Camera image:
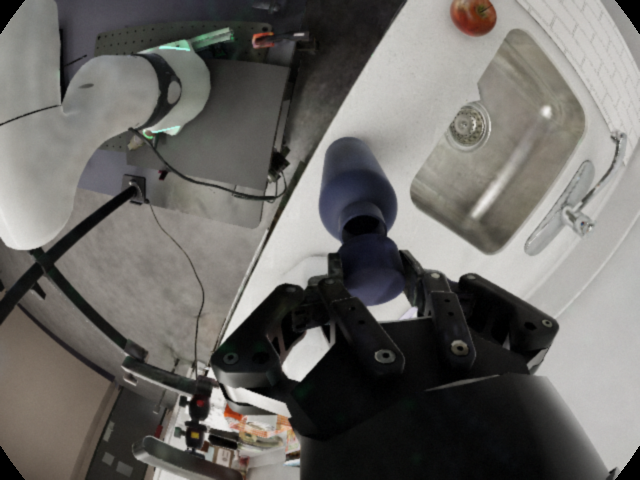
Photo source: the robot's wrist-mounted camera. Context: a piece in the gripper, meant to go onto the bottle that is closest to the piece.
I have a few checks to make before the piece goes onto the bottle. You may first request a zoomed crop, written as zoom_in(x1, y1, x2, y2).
zoom_in(290, 170, 420, 300)
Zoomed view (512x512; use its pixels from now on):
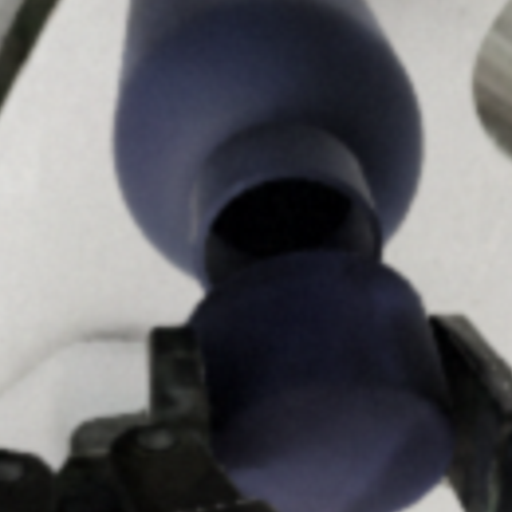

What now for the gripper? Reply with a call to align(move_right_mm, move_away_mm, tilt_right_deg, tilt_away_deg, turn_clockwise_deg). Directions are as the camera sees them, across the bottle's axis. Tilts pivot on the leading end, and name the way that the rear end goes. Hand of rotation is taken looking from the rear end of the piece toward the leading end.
align(-0.1, -1.6, 0, -13, 0)
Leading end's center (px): (304, 337)
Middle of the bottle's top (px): (288, 254)
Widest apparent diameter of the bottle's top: 190 px
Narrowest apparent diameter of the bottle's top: 162 px
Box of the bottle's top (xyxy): [193, 168, 382, 332]
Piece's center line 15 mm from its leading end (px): (316, 407)
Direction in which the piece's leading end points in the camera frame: [-0.02, -0.71, 0.71]
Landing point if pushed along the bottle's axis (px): (290, 261)
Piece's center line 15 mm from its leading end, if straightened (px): (313, 392)
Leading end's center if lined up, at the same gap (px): (301, 330)
